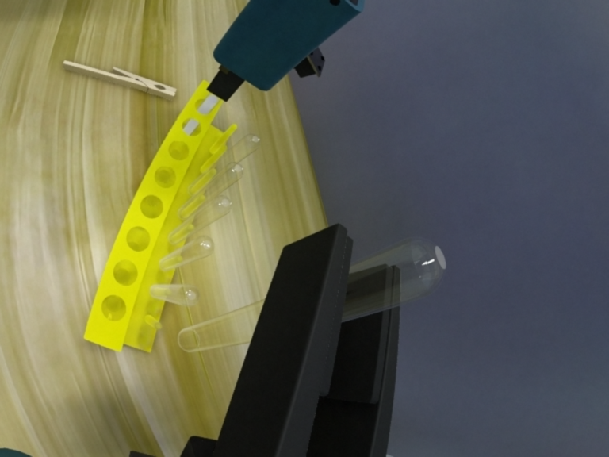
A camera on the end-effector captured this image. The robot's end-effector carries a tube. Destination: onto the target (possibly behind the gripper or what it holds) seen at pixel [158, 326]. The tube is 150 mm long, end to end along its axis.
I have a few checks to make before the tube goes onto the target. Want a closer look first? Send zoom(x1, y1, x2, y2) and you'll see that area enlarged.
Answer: zoom(120, 280, 220, 380)
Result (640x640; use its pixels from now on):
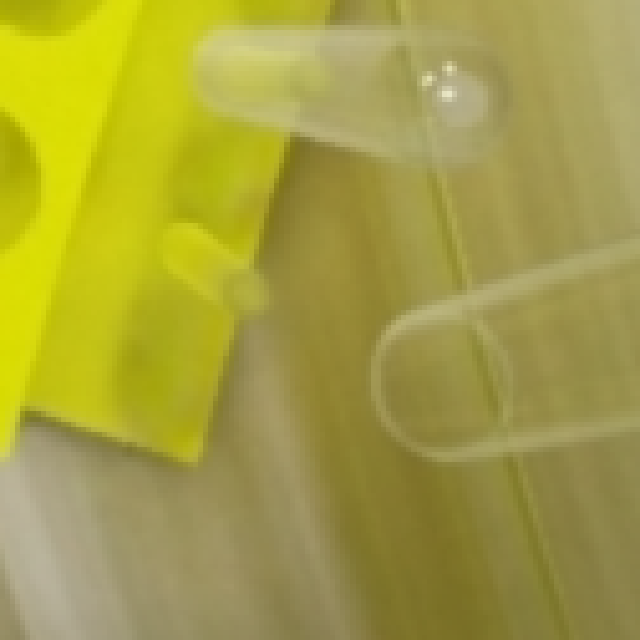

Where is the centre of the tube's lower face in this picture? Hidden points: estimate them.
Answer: [443, 383]

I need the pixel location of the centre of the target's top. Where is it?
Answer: [249, 297]

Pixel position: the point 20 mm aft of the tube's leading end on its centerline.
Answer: [524, 364]

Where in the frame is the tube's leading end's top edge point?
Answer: [437, 306]

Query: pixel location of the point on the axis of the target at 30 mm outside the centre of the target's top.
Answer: [289, 325]

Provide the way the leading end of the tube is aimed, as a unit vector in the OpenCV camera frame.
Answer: [-0.67, 0.40, 0.62]

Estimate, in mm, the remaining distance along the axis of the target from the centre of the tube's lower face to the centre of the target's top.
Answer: Unclear when looking along the axis: about 80 to 107 mm. A look from the side would settle it.

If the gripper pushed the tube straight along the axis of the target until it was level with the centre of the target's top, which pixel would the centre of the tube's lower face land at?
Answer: [279, 287]

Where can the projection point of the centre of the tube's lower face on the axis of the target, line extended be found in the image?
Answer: [399, 400]

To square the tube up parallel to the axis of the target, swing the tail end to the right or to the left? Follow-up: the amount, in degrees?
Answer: 5° left

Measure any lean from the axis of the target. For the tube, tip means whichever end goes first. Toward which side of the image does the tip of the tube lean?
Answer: Left

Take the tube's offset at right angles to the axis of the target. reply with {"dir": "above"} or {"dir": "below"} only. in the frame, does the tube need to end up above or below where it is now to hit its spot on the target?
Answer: {"dir": "below"}

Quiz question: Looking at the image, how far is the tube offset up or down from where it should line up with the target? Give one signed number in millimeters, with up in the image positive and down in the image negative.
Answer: +2 mm

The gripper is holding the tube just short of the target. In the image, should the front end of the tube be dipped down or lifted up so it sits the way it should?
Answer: up

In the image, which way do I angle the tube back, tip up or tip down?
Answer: Tip up
